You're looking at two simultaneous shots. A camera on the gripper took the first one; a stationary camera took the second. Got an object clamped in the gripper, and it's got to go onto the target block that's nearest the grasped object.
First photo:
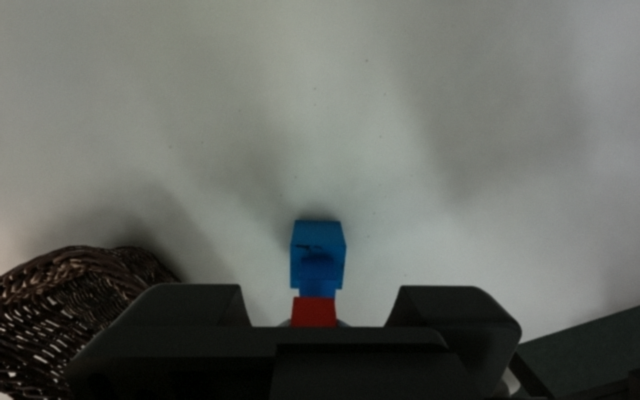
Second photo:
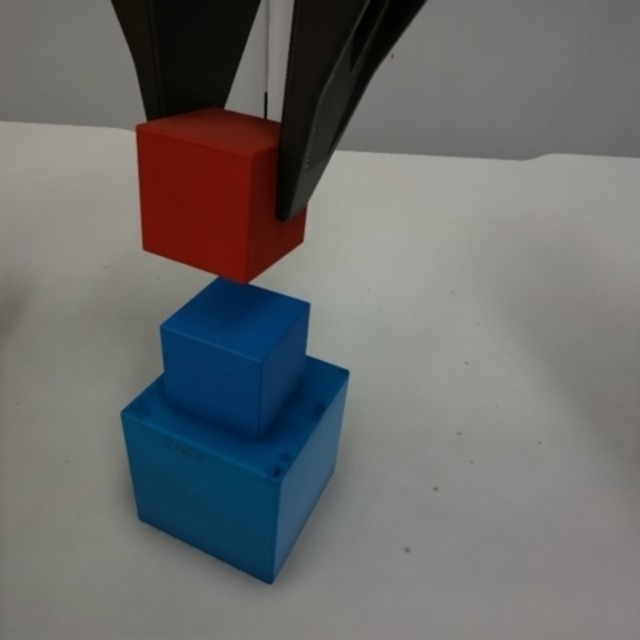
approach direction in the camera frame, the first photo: [-0.02, -0.35, 0.94]
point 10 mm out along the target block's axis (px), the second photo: (238, 280)
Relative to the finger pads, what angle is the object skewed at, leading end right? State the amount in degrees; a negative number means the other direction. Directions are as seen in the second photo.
0
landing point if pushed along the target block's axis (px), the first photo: (313, 293)
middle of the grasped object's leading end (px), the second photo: (227, 246)
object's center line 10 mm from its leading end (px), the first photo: (312, 324)
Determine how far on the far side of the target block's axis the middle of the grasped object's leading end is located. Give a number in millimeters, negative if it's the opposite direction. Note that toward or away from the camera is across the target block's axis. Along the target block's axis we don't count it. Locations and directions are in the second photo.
2
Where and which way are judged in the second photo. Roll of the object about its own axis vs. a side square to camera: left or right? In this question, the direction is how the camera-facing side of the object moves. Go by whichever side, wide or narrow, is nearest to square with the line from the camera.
left
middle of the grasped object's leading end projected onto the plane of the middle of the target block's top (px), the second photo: (228, 308)
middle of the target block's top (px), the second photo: (238, 312)
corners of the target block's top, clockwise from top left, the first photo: (298, 278), (336, 279), (334, 308), (298, 308)
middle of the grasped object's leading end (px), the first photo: (312, 313)
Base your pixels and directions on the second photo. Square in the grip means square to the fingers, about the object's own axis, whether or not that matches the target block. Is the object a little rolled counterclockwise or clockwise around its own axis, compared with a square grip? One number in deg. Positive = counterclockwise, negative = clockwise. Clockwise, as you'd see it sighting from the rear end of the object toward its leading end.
-2
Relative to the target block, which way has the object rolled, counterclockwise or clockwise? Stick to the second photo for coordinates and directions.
clockwise
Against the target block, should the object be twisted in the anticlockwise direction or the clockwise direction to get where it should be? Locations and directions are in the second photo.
anticlockwise
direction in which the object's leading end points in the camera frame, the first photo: [-0.03, -0.29, 0.96]
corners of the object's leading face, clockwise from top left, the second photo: (141, 250), (212, 215), (304, 242), (246, 286)
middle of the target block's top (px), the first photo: (317, 294)
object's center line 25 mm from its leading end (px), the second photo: (230, 144)
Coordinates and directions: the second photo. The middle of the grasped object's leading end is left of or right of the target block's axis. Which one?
left
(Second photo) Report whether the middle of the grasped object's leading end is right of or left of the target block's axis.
left
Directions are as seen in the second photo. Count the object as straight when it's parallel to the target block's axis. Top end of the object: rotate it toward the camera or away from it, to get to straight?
Toward
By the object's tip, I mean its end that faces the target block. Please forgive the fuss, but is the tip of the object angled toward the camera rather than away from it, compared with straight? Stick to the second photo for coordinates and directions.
Yes
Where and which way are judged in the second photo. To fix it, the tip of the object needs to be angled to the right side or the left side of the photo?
It needs to be angled to the right side.
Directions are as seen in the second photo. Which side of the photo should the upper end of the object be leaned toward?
The left.
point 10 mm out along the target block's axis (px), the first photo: (317, 304)
